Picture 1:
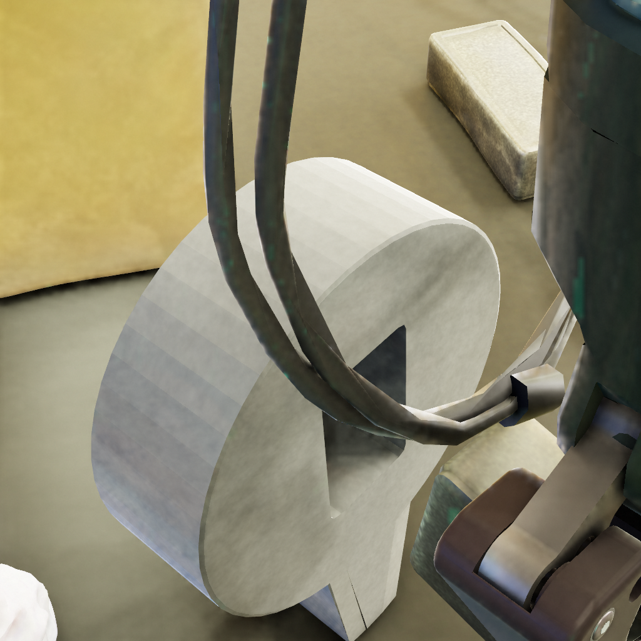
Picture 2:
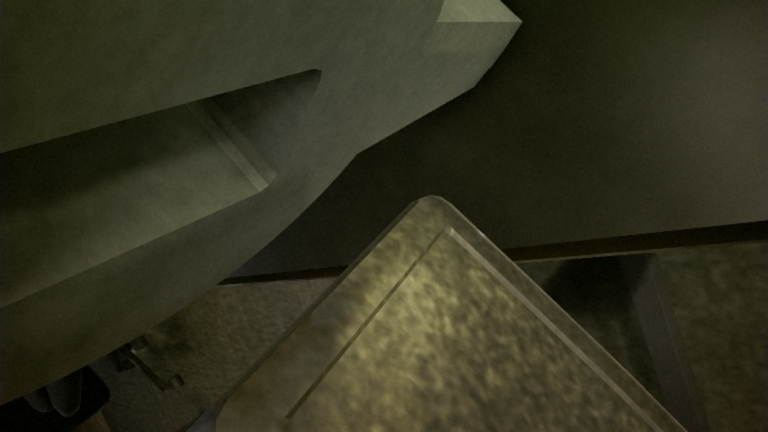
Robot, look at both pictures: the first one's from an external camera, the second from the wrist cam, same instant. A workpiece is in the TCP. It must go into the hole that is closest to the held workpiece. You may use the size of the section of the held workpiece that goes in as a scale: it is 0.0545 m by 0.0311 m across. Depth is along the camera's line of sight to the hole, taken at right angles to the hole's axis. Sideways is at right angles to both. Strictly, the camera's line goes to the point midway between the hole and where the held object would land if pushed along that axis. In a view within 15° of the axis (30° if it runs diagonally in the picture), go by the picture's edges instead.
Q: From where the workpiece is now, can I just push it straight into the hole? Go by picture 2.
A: No. Tilt the workpiece's rear end 5.0° to the left and 7.8° nearer to the camera, pivoting on its leading end. Move the workpiece 0.34 cm to the left. Then guide it straight in.
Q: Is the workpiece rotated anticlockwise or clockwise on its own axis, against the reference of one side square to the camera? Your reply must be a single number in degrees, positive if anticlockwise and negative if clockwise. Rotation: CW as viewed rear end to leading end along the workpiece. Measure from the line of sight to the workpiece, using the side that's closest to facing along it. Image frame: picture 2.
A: -33.4
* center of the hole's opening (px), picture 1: x=367, y=426
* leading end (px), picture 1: x=454, y=484
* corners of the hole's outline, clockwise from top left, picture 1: x=320, y=396, x=406, y=320, x=405, y=450, x=331, y=523
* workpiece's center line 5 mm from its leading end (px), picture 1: x=468, y=496
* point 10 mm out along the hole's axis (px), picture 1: x=395, y=444
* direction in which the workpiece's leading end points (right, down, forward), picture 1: [-0.69, -0.59, 0.42]
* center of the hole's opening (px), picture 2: x=160, y=183
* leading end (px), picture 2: x=297, y=314
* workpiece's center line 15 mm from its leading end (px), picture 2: x=370, y=389
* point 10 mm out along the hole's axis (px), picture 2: x=199, y=231
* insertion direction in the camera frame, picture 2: [-0.66, -0.73, 0.19]
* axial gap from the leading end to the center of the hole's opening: 2.90 cm
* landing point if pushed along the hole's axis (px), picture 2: x=179, y=170
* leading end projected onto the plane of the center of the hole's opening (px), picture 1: x=371, y=429
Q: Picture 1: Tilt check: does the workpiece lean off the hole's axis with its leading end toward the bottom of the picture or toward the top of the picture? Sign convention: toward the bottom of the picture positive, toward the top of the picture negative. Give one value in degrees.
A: -7.8
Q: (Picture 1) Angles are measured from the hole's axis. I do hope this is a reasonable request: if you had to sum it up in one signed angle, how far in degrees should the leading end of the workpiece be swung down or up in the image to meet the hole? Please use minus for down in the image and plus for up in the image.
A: -7.8°
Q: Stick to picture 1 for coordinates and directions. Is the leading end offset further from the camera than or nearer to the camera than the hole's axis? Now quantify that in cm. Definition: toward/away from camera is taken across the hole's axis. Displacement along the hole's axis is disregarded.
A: 0.34 cm further
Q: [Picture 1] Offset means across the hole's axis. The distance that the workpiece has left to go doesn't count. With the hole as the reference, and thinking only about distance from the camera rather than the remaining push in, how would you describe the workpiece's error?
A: Further from the camera than the target
